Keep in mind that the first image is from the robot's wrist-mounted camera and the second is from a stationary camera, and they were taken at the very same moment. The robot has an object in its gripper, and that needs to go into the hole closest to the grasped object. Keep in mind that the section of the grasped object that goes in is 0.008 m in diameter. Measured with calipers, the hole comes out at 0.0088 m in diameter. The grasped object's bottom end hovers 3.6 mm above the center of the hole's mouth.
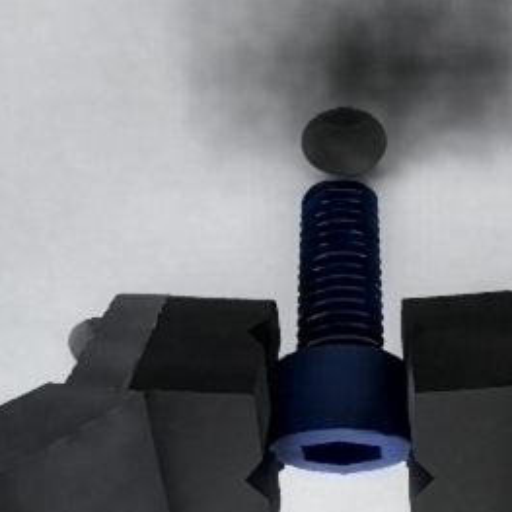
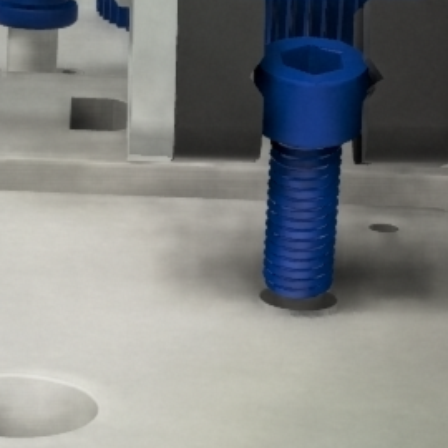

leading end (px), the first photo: (339, 199)
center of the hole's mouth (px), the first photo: (344, 143)
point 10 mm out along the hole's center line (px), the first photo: (345, 205)
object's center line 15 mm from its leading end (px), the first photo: (340, 323)
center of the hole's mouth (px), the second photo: (298, 297)
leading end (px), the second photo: (297, 280)
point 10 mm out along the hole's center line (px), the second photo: (303, 216)
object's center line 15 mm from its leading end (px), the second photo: (305, 165)
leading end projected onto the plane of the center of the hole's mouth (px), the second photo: (295, 310)
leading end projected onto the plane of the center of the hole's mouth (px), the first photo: (339, 177)
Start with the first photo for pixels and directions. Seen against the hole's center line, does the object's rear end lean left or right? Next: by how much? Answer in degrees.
1° left
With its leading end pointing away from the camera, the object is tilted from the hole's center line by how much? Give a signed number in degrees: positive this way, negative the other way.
-11
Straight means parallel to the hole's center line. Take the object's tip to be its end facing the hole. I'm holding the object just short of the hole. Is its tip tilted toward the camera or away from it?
Toward the camera.
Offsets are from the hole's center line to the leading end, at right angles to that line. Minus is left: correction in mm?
0.6 mm
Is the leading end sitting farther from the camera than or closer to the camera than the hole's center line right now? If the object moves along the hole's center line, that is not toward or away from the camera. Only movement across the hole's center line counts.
farther
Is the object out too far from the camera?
Yes
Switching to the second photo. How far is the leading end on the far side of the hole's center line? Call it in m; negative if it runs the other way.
-0.0048
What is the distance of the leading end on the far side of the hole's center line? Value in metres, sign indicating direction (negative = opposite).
-0.0048
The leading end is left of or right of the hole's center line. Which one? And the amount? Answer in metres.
0.0003 m left
